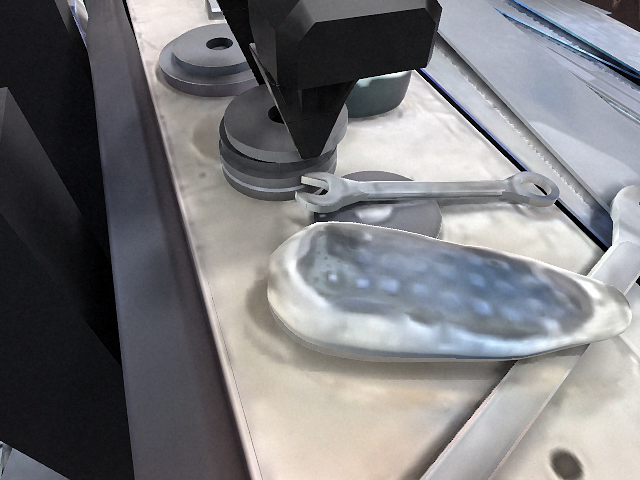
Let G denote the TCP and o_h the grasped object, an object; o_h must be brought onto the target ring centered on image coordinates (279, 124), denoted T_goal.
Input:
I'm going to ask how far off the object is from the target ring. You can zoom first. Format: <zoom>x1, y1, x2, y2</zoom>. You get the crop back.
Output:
<zoom>150, 10, 390, 250</zoom>
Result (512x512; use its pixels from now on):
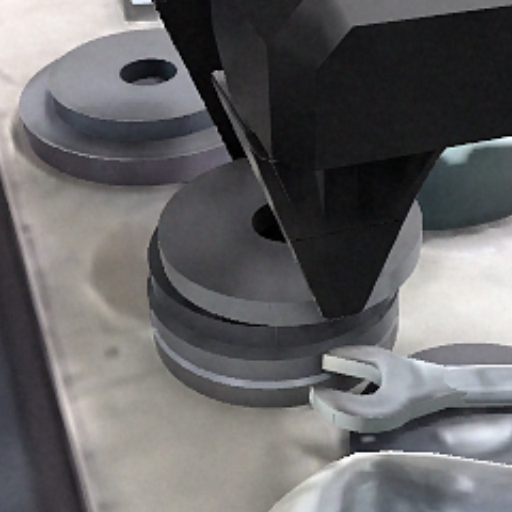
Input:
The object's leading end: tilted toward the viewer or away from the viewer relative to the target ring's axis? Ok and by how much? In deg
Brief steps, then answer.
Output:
Leading end at (291,242)
10 mm back along its center line: (289,212)
If it were straight, that would be at (290,212)
The difference has a component of 0.1 px away from the viewer
At about 2.04 px/mm, that's 0.1 / 2.04 = 0.0 mm
Its upper end leans asin(0.0 / 10) = 0° that way
So: 0°
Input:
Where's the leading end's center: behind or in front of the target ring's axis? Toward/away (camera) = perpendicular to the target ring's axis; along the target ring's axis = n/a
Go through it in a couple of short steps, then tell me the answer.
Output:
Leading end at (291,242), target ring at (275,244)
Gap along the axis ≈ 3.2 mm
Pushed straight on, it lands at (292,252)
Its miss has a component of 8.6 px toward the viewer
Scale that way ≈ 2.04 px/mm
Offset = 8.6 / 2.04 = 4.2 mm
So: In front
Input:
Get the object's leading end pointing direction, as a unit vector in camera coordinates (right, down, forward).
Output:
[0.01, 0.65, 0.76]
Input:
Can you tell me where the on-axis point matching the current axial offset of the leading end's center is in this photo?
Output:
(275,235)
